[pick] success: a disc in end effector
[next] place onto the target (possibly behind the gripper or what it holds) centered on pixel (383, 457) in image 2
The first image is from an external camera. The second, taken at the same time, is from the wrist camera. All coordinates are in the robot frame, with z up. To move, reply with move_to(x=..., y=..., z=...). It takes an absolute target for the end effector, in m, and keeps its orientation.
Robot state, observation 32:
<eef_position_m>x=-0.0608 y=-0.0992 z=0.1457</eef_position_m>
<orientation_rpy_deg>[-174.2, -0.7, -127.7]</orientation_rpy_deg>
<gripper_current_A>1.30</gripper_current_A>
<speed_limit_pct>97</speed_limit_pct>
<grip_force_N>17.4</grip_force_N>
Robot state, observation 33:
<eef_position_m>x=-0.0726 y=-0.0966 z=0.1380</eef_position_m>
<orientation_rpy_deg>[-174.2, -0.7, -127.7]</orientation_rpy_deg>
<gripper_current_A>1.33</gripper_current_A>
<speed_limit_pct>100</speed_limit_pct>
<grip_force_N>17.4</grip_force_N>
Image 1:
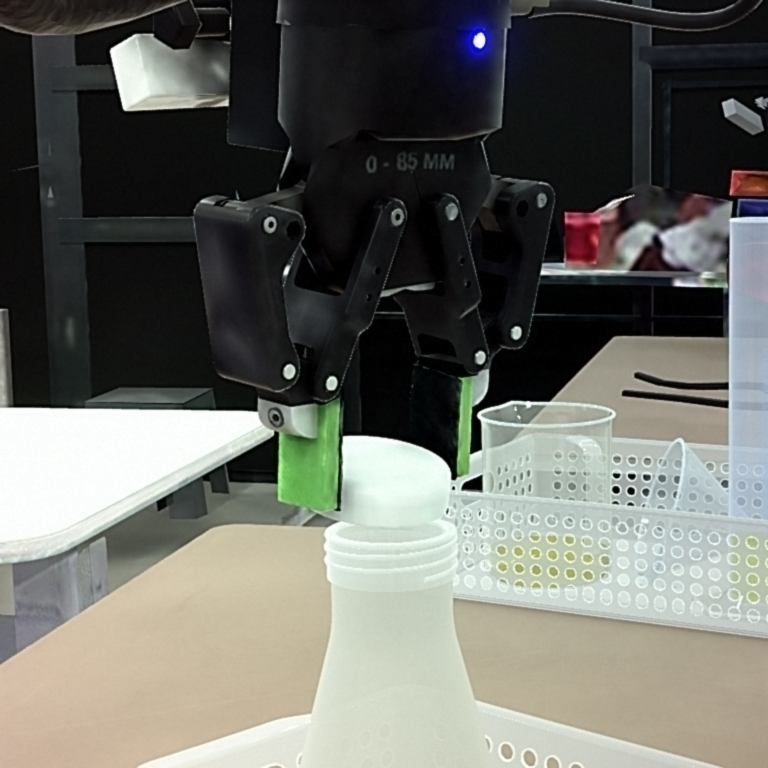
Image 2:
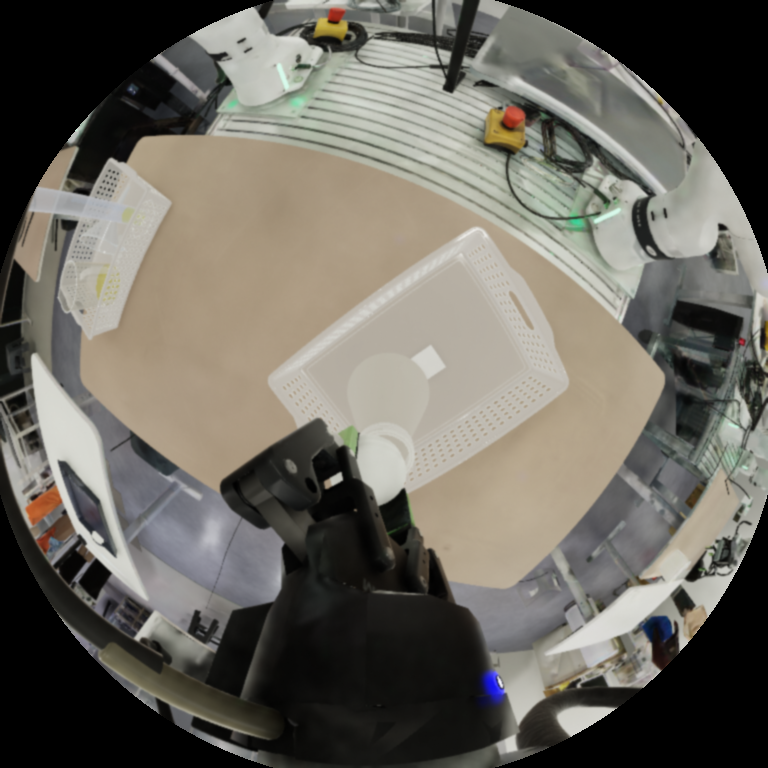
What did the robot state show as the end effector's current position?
x=-0.0726 y=-0.0966 z=0.1380

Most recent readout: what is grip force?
17.4 N
